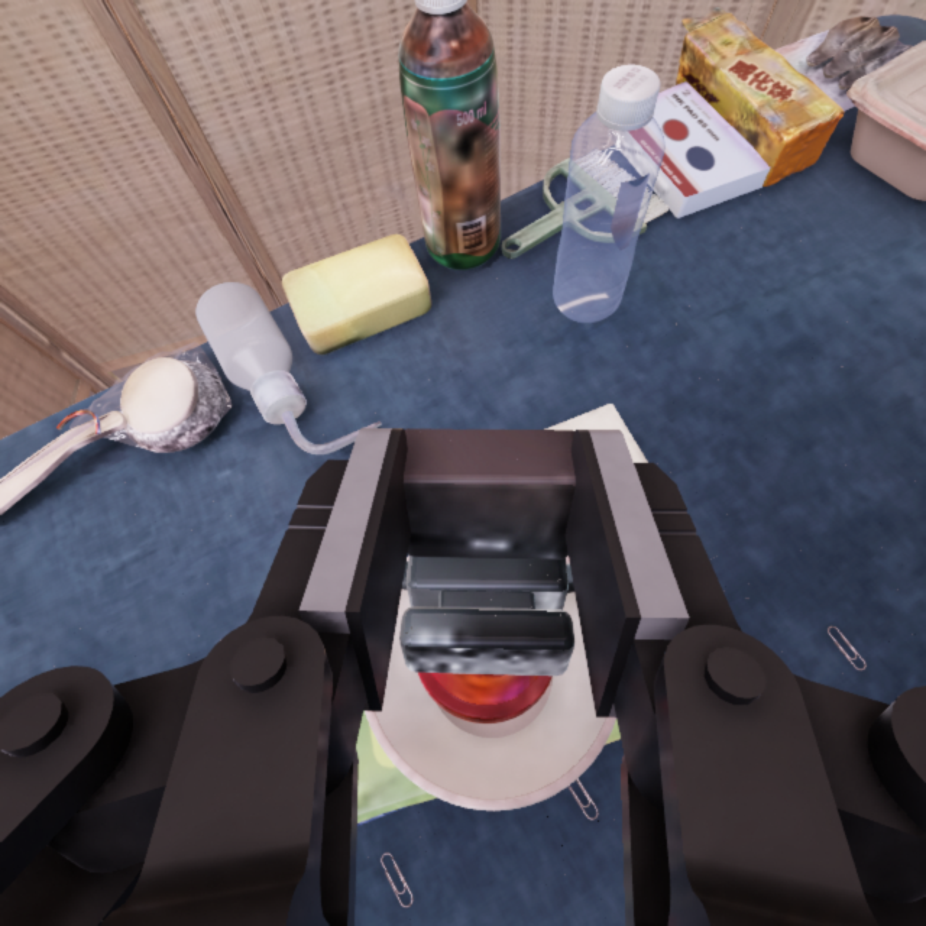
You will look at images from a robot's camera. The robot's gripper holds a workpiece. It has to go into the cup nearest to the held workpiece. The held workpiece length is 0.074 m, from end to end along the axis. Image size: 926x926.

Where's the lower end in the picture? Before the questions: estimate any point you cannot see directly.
[484, 652]

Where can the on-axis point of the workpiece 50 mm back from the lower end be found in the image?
[487, 549]

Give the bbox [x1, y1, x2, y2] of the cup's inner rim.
[367, 535, 614, 798]

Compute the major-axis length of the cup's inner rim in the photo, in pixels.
263 px

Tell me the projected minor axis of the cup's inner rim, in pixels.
245 px

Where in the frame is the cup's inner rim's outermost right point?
[614, 654]

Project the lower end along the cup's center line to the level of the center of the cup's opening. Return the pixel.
[485, 653]

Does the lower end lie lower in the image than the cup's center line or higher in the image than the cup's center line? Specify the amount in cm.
0.0 cm

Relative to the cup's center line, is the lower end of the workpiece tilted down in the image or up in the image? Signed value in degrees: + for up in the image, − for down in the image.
-19

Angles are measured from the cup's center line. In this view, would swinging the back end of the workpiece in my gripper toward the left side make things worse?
No

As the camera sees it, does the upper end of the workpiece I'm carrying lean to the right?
Yes
